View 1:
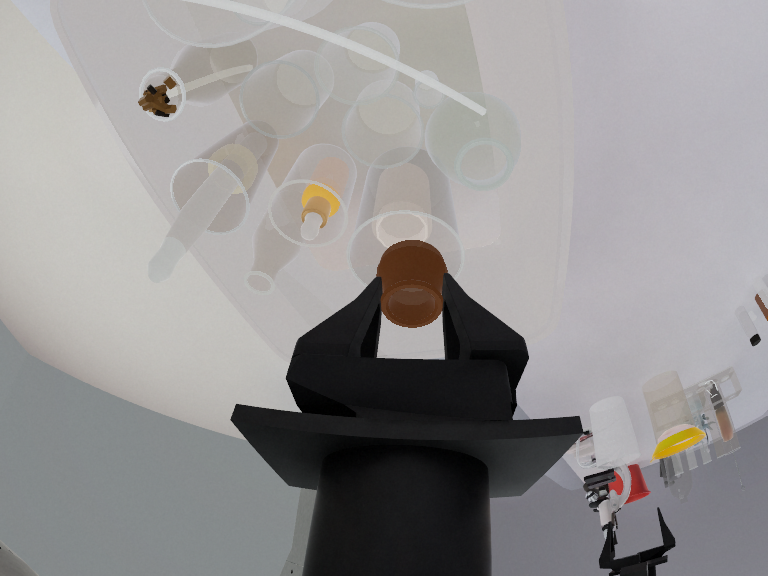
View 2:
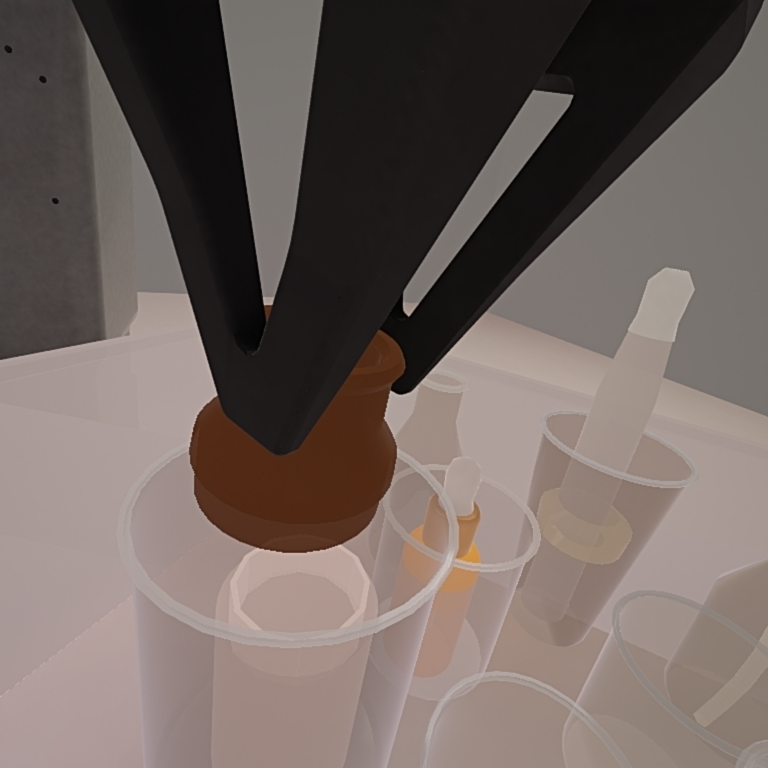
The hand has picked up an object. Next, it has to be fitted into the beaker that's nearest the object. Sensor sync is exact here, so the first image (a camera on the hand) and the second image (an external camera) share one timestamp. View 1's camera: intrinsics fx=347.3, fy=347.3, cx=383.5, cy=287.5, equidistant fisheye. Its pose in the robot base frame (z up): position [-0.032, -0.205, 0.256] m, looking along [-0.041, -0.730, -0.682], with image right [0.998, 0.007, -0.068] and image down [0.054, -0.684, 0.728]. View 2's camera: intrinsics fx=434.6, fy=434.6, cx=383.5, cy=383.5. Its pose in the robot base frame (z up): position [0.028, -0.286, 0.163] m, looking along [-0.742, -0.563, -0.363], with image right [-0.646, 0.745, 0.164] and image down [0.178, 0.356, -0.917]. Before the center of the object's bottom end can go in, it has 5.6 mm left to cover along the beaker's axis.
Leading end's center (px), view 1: (412, 267)
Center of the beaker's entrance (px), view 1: (405, 260)
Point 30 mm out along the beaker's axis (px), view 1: (404, 298)
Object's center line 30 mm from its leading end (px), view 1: (411, 302)
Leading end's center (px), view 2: (291, 481)
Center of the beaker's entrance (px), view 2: (302, 494)
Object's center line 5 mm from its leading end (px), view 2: (295, 462)
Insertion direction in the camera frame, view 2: [-0.16, 0.92, 0.36]
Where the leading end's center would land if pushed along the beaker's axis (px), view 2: (289, 502)
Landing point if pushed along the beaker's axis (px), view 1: (412, 260)
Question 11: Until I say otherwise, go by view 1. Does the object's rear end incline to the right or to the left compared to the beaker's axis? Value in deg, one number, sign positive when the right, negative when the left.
0
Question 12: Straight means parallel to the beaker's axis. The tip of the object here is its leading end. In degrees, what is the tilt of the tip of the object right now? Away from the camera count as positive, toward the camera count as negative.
+6°
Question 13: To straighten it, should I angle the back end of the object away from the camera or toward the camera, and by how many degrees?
Away from the camera, 6 degrees
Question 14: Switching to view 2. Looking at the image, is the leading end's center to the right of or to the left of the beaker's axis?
Left
